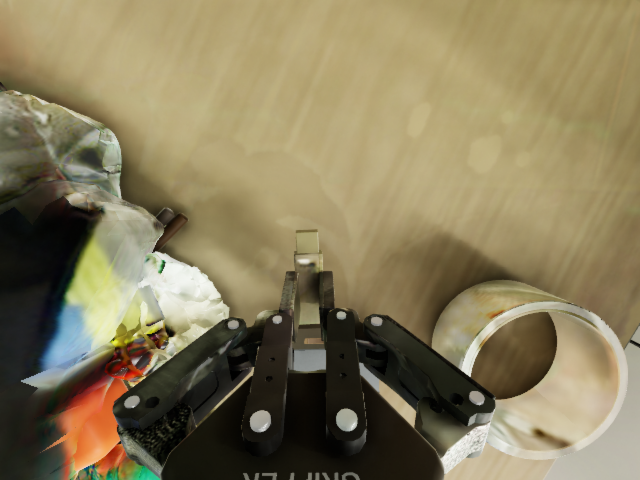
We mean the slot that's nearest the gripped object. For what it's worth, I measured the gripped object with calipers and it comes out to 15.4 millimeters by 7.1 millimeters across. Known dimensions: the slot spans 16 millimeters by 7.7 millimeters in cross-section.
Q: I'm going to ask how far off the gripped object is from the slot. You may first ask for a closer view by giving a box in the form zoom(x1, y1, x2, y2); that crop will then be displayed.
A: zoom(210, 250, 400, 440)
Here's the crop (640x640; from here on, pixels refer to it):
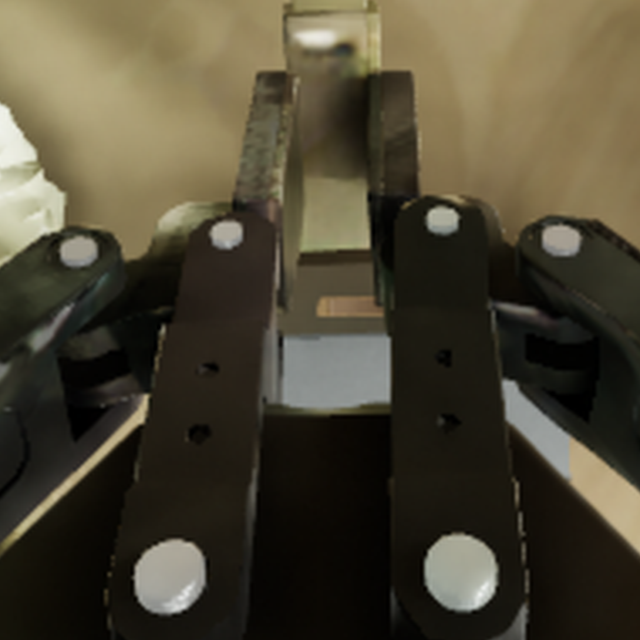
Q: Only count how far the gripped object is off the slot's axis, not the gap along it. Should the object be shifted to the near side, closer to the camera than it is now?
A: No
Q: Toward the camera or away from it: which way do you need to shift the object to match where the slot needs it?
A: Away
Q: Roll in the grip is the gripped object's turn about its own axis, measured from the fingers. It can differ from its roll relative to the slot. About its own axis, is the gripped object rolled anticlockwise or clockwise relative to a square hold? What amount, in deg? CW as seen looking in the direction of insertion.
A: Anticlockwise, 3 degrees
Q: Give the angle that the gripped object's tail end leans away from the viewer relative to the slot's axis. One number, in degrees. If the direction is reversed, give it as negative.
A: -13
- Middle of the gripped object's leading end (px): [341, 241]
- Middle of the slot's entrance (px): [370, 306]
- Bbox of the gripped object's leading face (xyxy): [296, 228, 386, 255]
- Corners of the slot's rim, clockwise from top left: [326, 299], [414, 296], [415, 313], [324, 315]
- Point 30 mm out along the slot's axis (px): [363, 143]
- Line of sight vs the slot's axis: 68 degrees
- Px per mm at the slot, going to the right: 5.6
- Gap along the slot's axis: 14.2 mm
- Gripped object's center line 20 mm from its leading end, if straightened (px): [336, 128]
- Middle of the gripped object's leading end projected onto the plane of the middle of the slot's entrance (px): [344, 319]
